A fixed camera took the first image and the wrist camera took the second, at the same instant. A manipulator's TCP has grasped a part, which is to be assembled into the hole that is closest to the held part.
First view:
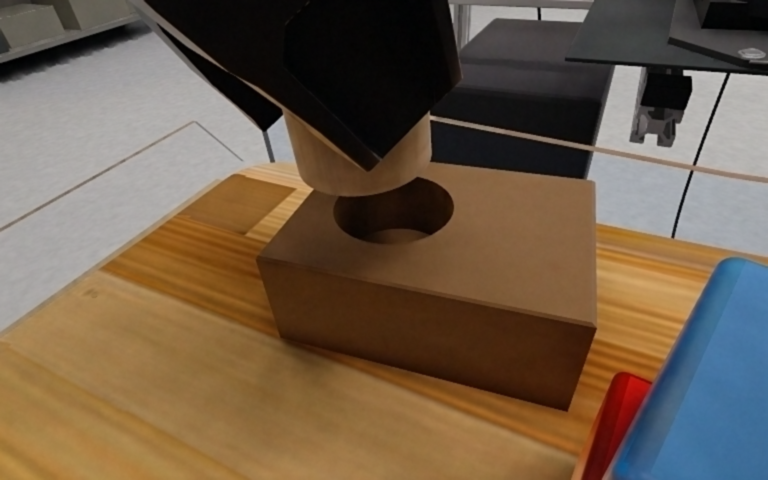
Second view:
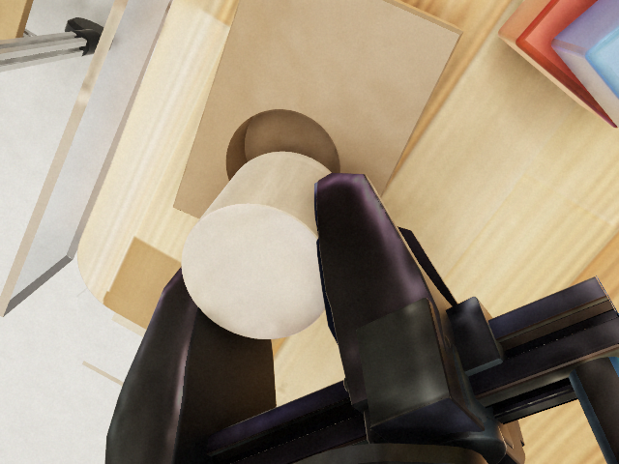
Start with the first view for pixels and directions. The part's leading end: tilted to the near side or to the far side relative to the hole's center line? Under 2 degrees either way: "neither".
neither

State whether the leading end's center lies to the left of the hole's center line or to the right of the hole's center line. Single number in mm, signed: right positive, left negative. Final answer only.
-5.5

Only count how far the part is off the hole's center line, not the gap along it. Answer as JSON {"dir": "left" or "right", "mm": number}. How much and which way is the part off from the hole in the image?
{"dir": "left", "mm": 5.5}

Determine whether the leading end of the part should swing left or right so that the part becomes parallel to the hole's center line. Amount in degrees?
left, 3 degrees

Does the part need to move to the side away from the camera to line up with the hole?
Yes
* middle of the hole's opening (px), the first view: [393, 205]
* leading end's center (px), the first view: [364, 159]
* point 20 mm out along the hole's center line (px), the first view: [388, 128]
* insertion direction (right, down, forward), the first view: [0.06, 0.78, 0.62]
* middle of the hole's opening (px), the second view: [282, 167]
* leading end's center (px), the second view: [286, 210]
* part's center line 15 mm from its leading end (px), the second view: [272, 239]
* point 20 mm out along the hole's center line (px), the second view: [263, 193]
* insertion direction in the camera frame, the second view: [0.16, -0.38, 0.91]
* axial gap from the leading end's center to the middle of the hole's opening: 15.1 mm
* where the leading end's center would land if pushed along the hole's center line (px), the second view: [298, 189]
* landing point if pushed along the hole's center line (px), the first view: [370, 217]

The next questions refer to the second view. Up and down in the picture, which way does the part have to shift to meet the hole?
Up
